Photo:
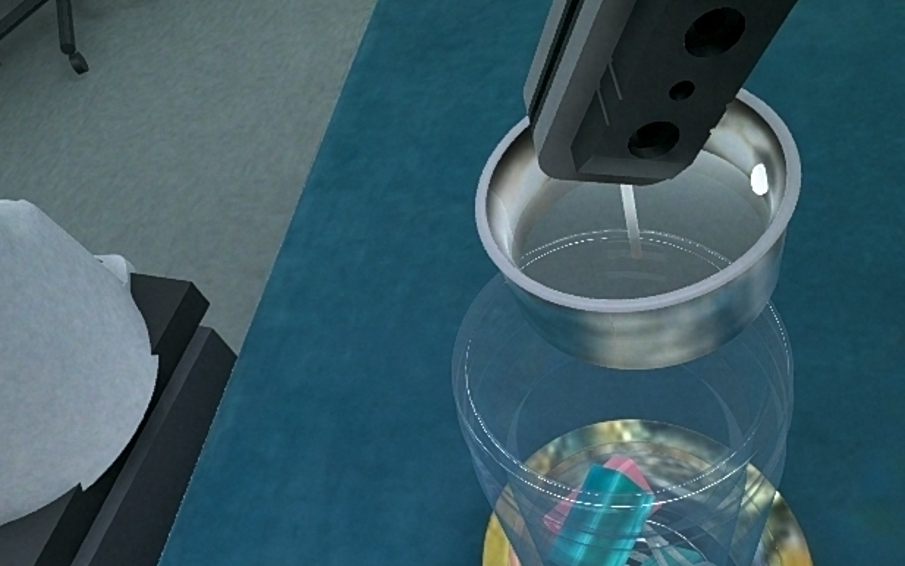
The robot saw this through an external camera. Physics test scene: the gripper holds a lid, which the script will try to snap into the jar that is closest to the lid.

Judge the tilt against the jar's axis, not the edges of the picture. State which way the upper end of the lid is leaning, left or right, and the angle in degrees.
Left, 4 degrees
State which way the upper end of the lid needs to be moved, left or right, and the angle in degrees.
Right, 4 degrees
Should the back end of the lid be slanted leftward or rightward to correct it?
It should be slanted rightward.
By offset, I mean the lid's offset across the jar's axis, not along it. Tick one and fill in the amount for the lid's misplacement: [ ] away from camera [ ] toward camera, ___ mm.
Away from camera, 14.4 mm
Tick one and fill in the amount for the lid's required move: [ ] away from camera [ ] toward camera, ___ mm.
Toward camera, 14.4 mm
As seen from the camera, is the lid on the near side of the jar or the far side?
far
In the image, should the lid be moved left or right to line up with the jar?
Left
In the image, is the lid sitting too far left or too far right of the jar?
Right
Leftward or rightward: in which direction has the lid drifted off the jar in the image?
Rightward
